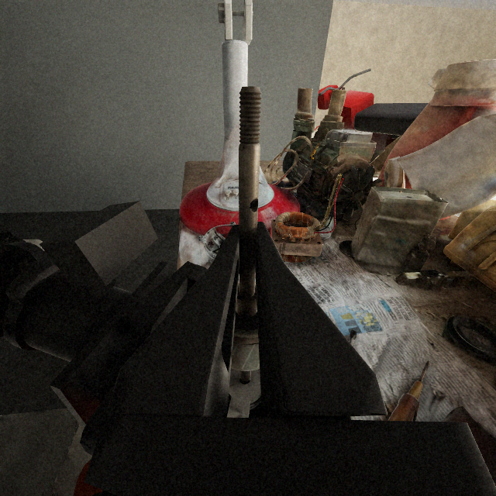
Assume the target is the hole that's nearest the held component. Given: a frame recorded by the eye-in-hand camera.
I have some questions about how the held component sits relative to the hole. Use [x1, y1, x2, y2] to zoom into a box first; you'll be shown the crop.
[200, 330, 300, 430]
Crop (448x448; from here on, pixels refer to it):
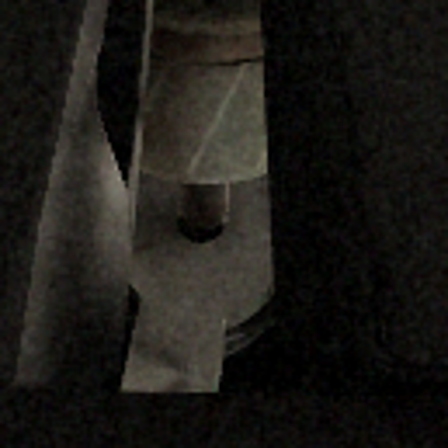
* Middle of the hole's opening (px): (201, 215)
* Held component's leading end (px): (203, 205)
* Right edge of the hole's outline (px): (226, 216)
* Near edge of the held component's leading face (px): (203, 230)
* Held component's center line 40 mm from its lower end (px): (206, 38)
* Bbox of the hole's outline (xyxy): [176, 190, 226, 241]
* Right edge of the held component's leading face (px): (228, 206)
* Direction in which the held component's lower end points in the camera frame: [-0.02, 0.87, 0.50]
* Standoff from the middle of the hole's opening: 4.5 mm
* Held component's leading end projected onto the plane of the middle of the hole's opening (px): (203, 219)
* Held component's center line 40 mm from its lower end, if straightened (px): (207, 58)

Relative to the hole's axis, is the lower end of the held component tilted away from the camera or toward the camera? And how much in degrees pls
Toward, 5°
